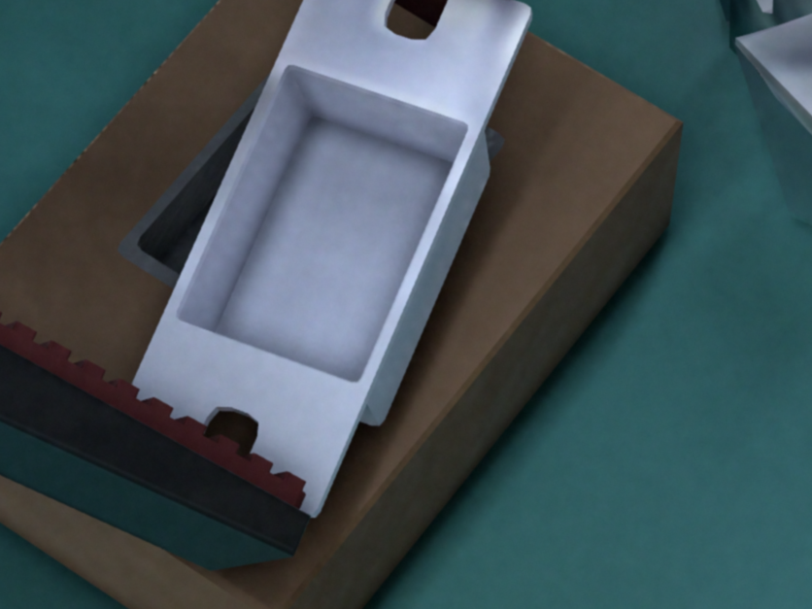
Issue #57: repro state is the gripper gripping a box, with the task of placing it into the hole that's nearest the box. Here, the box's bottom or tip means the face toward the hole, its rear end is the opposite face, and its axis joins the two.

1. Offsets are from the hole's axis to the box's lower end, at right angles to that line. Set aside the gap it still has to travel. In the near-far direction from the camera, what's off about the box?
It's too near the camera.
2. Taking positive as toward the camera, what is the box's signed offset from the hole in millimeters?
+13.0 mm
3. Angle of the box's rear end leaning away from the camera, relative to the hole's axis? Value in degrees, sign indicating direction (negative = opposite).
-11
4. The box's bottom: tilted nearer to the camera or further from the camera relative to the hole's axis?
further
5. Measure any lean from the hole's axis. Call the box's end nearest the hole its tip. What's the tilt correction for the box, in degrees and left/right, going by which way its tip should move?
10° left
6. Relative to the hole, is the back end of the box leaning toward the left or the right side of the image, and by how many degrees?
Toward the left side, 10 degrees
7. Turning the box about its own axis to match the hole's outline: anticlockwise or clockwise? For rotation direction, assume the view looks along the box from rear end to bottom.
clockwise
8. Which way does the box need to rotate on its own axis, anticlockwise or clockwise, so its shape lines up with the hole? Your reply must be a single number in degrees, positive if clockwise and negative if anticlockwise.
12
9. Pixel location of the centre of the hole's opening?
(312, 194)
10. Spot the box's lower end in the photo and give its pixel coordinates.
(344, 265)
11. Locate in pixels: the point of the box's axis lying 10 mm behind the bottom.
(329, 235)
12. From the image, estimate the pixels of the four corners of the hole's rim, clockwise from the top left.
(314, 39), (489, 144), (311, 357), (133, 245)
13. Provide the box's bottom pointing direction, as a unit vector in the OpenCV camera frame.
[0.17, 0.31, 0.93]
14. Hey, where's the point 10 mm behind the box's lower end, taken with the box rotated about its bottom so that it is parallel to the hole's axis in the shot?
(344, 219)
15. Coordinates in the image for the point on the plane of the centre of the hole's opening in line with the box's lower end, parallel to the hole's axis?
(345, 291)
